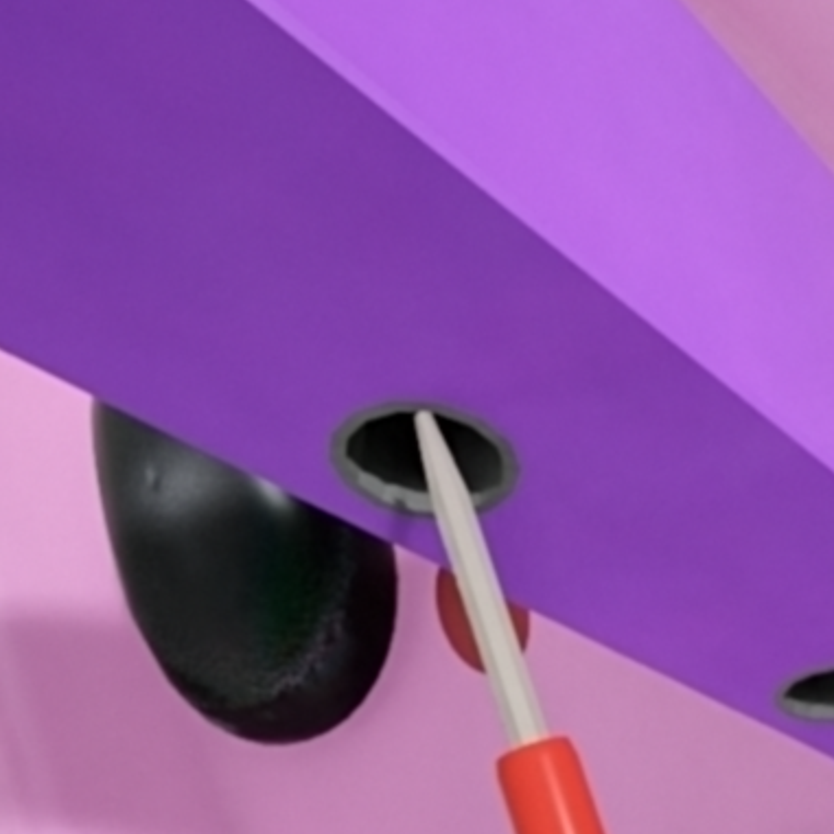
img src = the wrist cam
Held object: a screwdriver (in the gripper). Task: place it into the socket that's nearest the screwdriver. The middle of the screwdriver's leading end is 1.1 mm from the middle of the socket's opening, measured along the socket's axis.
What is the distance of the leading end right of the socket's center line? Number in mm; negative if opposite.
-0.5
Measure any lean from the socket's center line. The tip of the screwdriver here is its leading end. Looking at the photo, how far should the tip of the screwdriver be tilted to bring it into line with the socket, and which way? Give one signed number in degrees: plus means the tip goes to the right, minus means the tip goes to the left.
20.8°
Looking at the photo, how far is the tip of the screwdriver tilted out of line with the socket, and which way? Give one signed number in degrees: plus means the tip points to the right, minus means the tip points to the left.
-20.8°
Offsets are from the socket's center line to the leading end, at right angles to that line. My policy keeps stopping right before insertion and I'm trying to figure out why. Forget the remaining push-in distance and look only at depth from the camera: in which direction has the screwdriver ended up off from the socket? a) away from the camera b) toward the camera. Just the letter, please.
b
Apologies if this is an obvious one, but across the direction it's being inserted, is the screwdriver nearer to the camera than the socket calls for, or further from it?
nearer
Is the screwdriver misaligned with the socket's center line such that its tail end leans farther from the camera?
yes
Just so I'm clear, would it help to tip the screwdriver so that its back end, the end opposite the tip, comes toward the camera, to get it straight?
Yes
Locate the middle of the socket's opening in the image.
[426, 464]
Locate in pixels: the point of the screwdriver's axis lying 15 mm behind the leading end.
[495, 638]
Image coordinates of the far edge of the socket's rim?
[420, 511]
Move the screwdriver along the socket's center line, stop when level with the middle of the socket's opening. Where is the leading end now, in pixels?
[424, 402]
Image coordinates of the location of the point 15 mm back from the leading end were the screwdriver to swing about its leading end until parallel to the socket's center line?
[399, 627]
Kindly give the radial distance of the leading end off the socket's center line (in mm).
6.0
